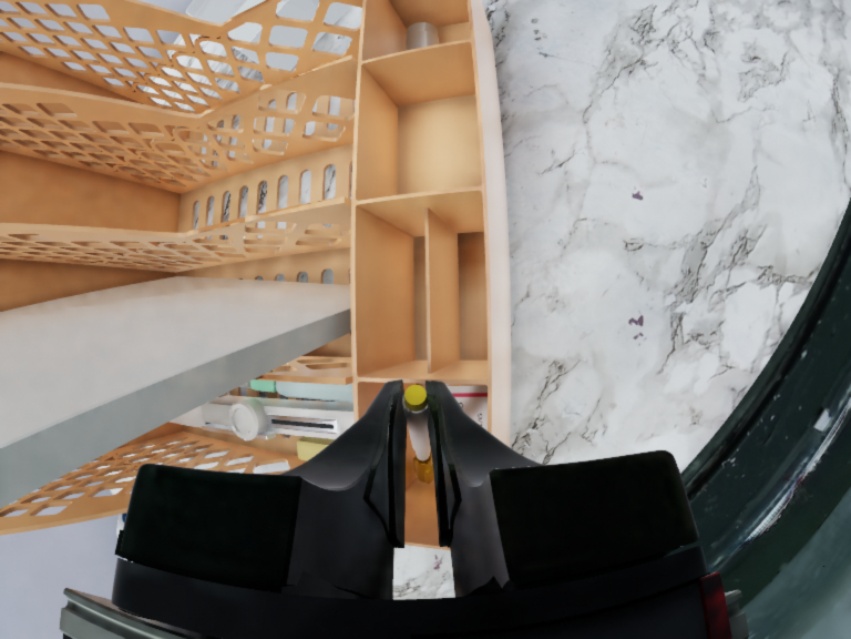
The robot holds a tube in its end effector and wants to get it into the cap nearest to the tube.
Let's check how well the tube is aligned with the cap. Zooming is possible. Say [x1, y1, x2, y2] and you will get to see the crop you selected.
[360, 390, 480, 510]
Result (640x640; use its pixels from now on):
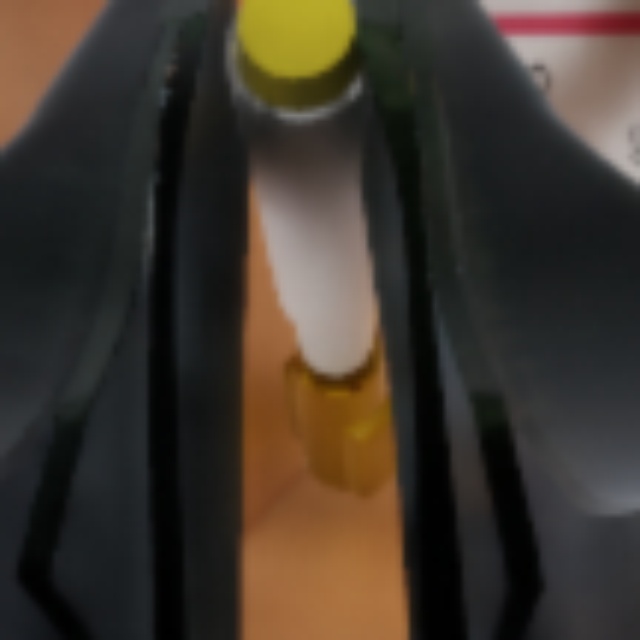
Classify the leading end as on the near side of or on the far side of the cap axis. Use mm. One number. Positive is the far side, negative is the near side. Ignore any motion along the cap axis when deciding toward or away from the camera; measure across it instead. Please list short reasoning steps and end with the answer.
Leading end at (335, 341), cap at (337, 356)
Gap along the axis ≈ 10.3 mm
Pushed straight in, it lands at (339, 380)
Its miss has a component of 24.1 px to the near side
Scale that way ≈ 8.13 px/mm
Offset = 24.1 / 8.13 = 3.0 mm
=> -3.0
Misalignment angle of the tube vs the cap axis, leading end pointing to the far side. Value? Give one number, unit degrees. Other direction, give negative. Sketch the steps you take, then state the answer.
Leading end at (335, 341)
50 mm back along its center line: (321, 223)
If it were straight, that would be at (314, 93)
The difference has a component of 121.1 px to the near side
At about 10.14 px/mm, that's 121.1 / 10.14 = 11.9 mm
Its back end leans asin(11.9 / 50) = 14° that way, so its leading end points to the far side
=> 14
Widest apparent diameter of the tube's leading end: 72 px
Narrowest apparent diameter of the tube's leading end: 69 px
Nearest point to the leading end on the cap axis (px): (334, 316)
